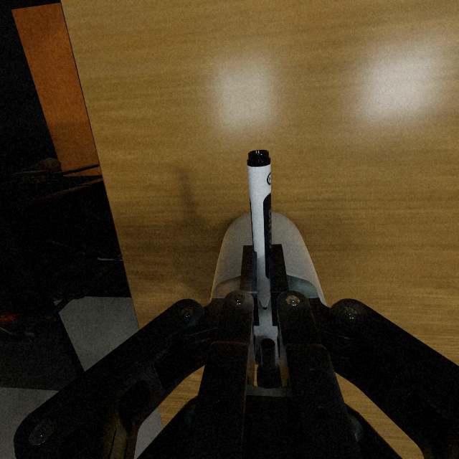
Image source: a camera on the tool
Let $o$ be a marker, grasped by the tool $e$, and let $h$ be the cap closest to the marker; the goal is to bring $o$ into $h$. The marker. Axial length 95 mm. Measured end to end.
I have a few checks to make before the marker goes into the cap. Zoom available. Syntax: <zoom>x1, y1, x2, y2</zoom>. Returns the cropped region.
<zoom>200, 250, 320, 370</zoom>
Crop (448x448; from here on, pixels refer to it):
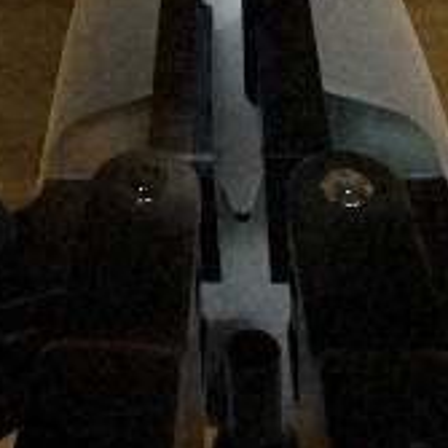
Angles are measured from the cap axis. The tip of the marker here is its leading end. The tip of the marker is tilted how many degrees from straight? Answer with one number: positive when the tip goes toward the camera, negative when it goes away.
-7°
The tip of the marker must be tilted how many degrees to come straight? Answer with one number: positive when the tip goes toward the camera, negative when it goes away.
+7°
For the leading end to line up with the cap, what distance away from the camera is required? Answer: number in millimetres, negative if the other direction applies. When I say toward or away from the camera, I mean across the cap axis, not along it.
-0.1
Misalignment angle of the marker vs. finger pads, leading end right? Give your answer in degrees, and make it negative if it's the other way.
0
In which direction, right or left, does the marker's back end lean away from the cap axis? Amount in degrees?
1 degree right
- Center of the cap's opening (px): [252, 349]
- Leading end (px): [242, 223]
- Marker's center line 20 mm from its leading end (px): [238, 130]
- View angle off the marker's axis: 43 degrees
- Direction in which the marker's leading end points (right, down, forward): [0.10, 0.88, 0.47]
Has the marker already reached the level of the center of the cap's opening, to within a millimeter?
No
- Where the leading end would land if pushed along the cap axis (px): [250, 348]
